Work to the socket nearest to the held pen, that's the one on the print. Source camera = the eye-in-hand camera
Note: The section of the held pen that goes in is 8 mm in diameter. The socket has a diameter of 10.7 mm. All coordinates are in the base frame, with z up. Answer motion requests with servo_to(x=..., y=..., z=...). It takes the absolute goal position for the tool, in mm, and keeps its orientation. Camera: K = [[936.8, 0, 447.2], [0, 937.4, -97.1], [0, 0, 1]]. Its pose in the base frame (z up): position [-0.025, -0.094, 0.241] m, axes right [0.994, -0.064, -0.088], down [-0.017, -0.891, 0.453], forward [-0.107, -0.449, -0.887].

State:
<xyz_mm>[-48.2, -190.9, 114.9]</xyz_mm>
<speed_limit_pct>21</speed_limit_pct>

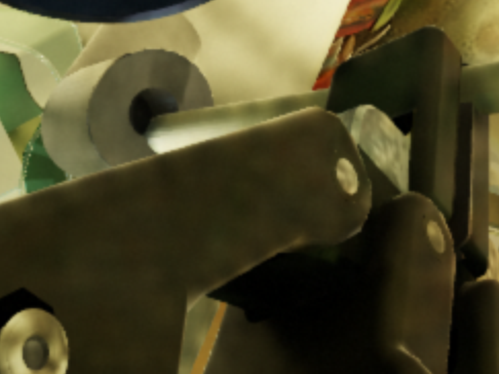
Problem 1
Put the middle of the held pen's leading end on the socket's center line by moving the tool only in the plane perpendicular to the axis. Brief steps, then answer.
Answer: Now at [-48.2, -190.9, 114.9]
Move by [-0.7, 3.8, -2.8]
x: -48.2 - 0.7 = -48.9
y: -190.9 + 3.8 = -187.1
z: 114.9 - 2.8 = 112.1
Final answer: servo_to(x=-48.9, y=-187.1, z=112.1)
